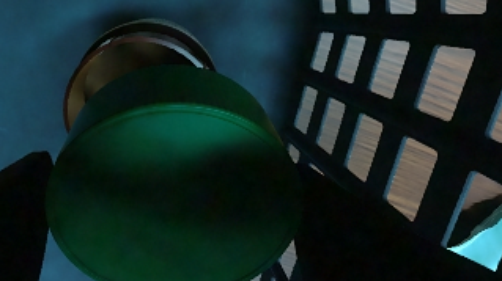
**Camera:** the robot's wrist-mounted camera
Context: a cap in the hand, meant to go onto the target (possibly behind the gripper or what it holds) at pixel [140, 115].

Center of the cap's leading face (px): (171, 160)
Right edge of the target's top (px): (219, 125)
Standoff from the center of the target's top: 1.6 cm
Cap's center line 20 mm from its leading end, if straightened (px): (171, 197)
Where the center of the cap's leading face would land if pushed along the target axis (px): (171, 139)

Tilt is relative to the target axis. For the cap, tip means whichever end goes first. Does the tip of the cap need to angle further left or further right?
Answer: Further right

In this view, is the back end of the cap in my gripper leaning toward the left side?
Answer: No

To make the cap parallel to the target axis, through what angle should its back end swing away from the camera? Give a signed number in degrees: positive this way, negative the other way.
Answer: -10

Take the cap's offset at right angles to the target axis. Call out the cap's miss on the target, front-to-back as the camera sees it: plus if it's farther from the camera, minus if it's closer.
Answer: +8 mm
